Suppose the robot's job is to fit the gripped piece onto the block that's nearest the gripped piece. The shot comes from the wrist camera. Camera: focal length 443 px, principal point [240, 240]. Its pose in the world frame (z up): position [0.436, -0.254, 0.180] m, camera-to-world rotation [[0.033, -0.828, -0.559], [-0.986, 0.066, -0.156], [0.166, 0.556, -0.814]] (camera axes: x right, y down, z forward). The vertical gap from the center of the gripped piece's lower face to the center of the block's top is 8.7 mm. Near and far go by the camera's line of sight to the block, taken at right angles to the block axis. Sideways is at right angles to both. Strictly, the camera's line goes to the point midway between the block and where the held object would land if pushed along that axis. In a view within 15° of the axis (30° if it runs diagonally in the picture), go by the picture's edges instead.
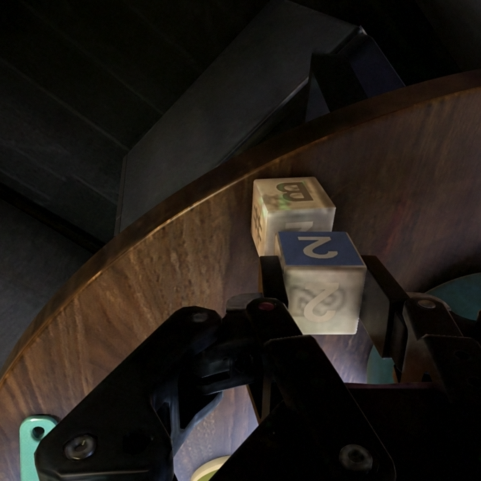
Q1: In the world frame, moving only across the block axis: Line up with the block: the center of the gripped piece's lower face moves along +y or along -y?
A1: +y
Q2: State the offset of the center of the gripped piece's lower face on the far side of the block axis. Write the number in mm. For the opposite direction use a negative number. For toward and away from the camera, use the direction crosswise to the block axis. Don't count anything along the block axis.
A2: 6.7
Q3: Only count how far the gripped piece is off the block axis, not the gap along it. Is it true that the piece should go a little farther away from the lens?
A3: No
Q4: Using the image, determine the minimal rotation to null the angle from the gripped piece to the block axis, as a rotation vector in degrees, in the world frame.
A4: [8, -8, 0]
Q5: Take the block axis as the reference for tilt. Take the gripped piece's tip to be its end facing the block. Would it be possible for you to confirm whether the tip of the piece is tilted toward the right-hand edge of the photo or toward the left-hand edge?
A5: It is tilted toward the right-hand edge.
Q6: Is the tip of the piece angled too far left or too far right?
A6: Too far right
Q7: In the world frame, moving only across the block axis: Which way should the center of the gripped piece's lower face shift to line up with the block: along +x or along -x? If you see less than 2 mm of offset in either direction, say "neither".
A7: +x
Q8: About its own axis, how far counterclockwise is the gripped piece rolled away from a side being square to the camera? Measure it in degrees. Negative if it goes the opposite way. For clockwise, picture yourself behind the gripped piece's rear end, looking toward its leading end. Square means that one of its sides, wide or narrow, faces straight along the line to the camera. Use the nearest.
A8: -21
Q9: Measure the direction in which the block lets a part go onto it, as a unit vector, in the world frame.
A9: [0.00, 0.00, -1.00]
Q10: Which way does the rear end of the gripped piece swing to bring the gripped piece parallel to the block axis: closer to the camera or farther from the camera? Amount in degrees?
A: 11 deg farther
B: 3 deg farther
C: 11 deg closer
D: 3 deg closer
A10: A
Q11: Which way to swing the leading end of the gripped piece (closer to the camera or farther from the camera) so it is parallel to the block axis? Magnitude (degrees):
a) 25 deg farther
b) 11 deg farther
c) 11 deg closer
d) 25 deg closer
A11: c
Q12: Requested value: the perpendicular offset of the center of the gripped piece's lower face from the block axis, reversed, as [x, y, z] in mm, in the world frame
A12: [6.3, 2.4, 0.0]
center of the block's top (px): [298, 239]
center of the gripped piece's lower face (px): [308, 262]
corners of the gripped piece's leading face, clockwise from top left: [274, 230], [347, 230], [339, 292], [271, 292]
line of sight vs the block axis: 38 deg
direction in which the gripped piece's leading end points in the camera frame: [-0.03, -0.44, 0.90]
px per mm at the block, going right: 2.4
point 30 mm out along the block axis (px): [320, 283]
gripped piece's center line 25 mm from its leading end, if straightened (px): [327, 302]
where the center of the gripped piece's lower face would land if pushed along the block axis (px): [302, 250]
